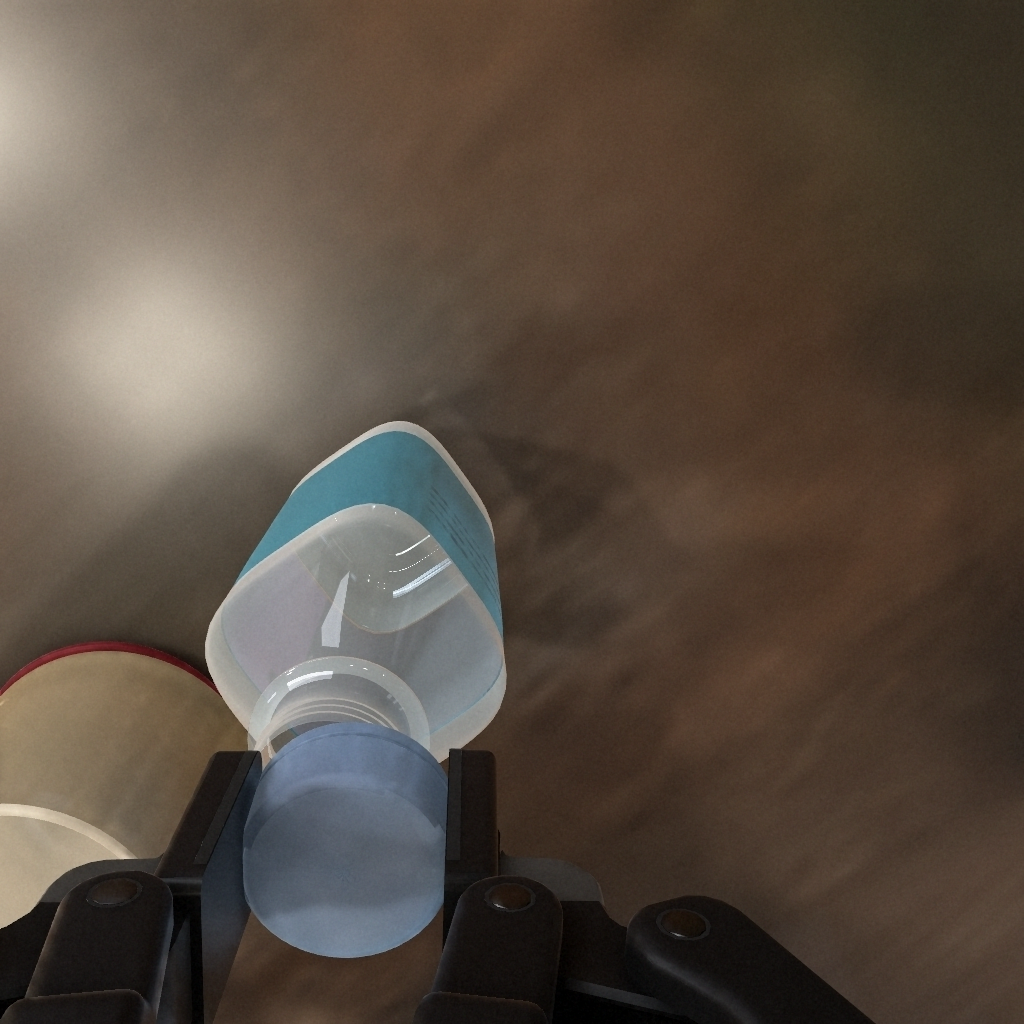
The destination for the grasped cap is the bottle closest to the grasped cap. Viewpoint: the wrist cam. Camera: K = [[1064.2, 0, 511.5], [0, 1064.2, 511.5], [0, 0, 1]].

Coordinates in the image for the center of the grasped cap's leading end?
(355, 810)
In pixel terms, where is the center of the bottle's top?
(327, 789)
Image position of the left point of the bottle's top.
(245, 773)
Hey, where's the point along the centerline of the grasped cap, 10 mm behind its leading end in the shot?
(348, 848)
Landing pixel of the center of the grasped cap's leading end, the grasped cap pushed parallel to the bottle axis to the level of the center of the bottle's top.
(360, 778)
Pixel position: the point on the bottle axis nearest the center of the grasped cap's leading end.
(320, 821)
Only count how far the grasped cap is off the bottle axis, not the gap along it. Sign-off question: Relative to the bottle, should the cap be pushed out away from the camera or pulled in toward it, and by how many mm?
Out away from the camera, 3.0 mm
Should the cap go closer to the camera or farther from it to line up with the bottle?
Farther
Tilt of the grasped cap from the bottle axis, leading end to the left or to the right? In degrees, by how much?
1° left
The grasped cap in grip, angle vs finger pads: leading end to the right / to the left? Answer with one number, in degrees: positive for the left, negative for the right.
1
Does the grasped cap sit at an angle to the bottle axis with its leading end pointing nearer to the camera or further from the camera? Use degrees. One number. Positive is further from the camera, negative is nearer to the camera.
-1
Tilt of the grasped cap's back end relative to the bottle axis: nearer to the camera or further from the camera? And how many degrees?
1° further
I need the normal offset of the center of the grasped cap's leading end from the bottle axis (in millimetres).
5.7
